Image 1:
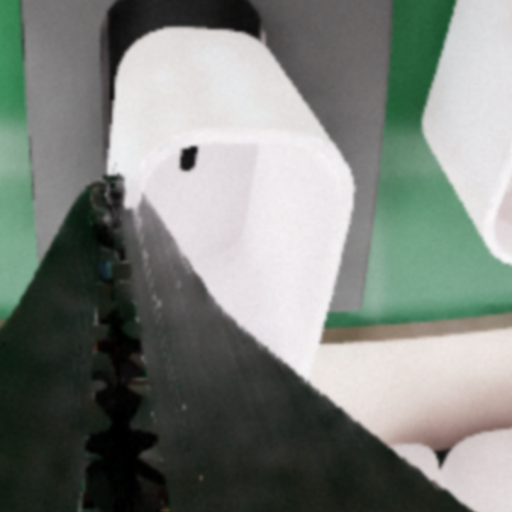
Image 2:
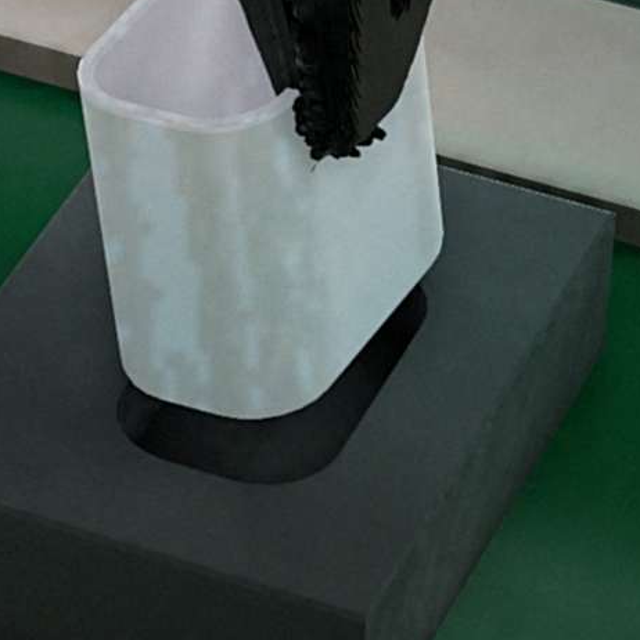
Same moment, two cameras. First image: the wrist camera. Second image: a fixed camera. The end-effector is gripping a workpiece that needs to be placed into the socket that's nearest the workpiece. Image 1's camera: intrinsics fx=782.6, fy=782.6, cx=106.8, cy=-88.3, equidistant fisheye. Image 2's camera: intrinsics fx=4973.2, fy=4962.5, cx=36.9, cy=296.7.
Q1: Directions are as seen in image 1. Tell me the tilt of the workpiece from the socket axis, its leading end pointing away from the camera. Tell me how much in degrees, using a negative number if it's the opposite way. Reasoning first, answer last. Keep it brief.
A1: If it were straight, the workpiece would be seen about 27° from end-on
It's seen about 26° from end-on
Its back end leans 27 - 26 = 1° towards the camera, so its leading end points away from the camera
So: +1

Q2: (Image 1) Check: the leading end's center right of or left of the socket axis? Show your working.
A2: Leading end at (188, 152), socket at (182, 113)
Gap along the axis ≈ 3.6 mm
Pushed straight in, it lands at (189, 143)
Its miss has a component of 8.6 px right
Scale that way ≈ 5.85 px/mm
Offset = 8.6 / 5.85 = 1.5 mm
So: Right

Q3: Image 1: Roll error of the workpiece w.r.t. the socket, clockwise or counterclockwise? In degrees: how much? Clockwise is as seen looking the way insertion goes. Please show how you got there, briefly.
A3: Across its leading end, its midline runs from (109, 147) to (265, 155)
Matched to the socket, that would run from (108, 156) to (266, 147)
So it's rolled about 7° clockwise
So: Clockwise, 7°

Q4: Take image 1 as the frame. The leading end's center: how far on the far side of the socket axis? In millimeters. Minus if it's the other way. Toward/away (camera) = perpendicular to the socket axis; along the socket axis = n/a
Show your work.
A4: Image 1: leading end at (188, 152), socket at (182, 113)
Image 2: leading end at (284, 302), socket at (274, 356)
Let g be the gap along the axis, d the offset away from image 1's camera, and s the offset to the right in image 1
s ≈ 1.5 mm
In image 1 it looks 6.6 mm out along the axis: 0.4 g + 0.91 d - 0.01 s = 6.6
In image 2 it looks 6.4 mm out along the axis: 0.77 g + 0.58 d + 0.26 s = 6.4
Solving: g = 3.5 mm, d = 5.7 mm
So: +5.7

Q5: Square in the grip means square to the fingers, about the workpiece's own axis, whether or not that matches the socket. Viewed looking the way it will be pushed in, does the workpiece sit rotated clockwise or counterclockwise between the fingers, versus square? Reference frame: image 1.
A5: clockwise

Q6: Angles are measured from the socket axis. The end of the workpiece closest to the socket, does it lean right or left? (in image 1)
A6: It leans left.

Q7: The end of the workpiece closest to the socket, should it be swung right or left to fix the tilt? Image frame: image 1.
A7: It should be swung right.
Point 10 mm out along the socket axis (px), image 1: (180, 138)
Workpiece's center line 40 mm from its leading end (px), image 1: (224, 288)
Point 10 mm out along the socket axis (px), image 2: (276, 290)
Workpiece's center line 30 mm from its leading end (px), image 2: (258, 96)
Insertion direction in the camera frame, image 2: [0.00, 0.78, 0.63]
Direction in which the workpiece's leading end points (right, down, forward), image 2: [0.13, 0.80, 0.59]
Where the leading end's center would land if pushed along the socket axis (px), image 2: (283, 326)

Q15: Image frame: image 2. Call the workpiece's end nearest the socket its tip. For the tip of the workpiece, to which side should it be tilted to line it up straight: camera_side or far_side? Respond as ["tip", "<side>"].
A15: ["tip", "far_side"]
